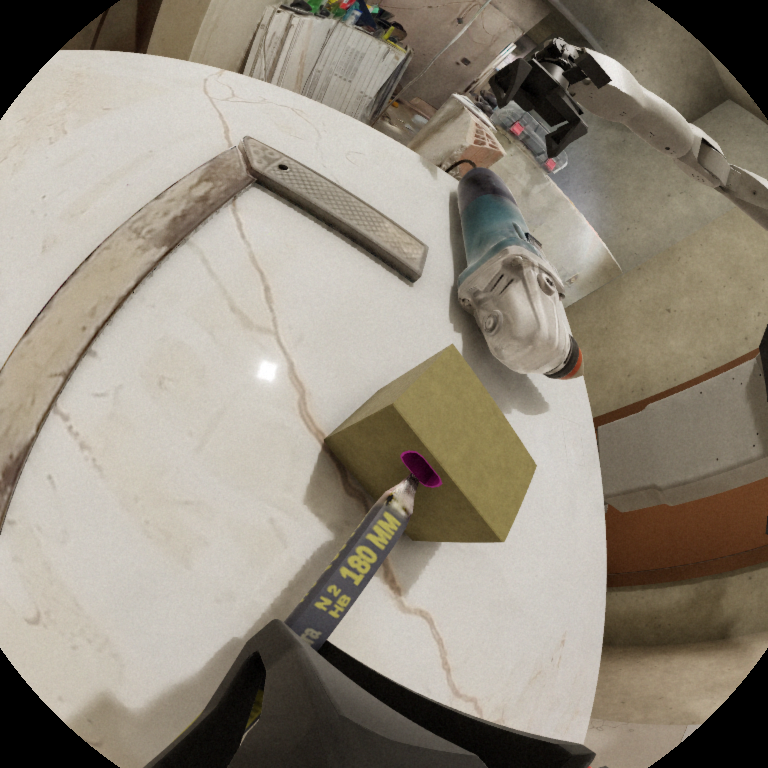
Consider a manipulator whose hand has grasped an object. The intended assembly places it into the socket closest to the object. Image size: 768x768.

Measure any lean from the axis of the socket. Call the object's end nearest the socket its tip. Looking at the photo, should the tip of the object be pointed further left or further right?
It should be pointed further right.
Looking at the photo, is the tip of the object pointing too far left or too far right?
It's pointing too far left.
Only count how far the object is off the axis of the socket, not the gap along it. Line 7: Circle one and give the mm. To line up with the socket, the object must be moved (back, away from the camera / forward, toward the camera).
Forward, toward the camera, 4 mm
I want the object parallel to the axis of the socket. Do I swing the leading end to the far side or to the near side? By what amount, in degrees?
2° to the far side
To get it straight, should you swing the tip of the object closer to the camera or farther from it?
farther
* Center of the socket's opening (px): (421, 469)
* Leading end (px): (415, 477)
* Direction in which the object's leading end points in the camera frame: [0.53, -0.57, 0.63]
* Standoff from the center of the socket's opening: 1 mm
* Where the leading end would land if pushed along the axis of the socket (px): (417, 474)
